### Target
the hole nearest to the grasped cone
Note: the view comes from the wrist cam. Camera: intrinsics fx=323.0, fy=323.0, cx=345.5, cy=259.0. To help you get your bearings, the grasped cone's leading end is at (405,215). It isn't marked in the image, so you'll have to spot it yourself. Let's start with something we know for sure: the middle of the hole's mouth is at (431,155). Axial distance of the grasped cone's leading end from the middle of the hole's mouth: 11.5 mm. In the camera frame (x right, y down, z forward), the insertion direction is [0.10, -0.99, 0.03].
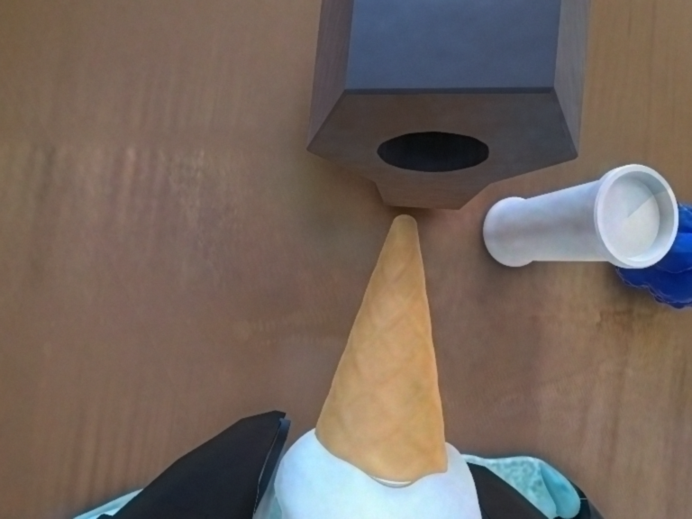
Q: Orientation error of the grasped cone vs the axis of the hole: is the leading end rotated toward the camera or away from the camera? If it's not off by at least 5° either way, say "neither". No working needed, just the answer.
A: Away
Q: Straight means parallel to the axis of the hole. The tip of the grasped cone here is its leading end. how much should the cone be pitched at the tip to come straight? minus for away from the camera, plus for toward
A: +8°
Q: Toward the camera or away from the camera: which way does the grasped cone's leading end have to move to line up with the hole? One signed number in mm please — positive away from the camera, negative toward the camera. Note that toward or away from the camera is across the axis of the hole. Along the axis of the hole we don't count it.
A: -10.5
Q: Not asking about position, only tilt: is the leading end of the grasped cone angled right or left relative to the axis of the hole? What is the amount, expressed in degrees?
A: Right, 1°
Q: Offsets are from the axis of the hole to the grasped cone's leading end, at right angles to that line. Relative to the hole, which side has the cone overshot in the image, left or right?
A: Left
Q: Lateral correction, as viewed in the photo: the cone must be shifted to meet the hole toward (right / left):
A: Right
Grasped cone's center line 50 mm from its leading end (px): (380,428)
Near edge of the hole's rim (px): (435,131)
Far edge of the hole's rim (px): (427,172)
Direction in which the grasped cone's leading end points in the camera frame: [0.14, -0.98, 0.16]
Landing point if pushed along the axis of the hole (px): (409,169)
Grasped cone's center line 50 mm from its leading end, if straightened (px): (386,417)
